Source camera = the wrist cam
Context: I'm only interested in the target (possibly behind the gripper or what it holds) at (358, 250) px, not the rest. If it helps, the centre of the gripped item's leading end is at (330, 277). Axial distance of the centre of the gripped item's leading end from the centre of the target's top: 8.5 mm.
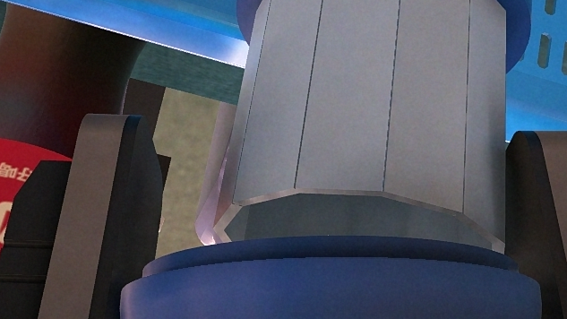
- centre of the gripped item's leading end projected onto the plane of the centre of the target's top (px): (338, 207)
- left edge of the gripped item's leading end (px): (147, 279)
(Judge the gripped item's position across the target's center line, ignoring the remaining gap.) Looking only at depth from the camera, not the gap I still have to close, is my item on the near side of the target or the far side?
It's on the near side.
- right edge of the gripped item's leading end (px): (513, 274)
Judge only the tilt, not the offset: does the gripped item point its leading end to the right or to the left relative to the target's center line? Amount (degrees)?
left, 7 degrees
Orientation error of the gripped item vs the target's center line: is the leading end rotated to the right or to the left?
left
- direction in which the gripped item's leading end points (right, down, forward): [-0.01, -0.93, 0.36]
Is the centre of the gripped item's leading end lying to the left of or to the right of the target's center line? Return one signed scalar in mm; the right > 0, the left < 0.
-3.0
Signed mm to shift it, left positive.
-3.0 mm
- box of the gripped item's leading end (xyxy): [142, 235, 517, 303]
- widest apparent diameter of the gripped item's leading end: 375 px
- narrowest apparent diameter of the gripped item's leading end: 68 px
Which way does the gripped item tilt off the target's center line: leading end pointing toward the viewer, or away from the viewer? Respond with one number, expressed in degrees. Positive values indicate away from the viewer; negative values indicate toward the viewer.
-8
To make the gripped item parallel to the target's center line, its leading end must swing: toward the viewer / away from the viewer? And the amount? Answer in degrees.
away, 8 degrees
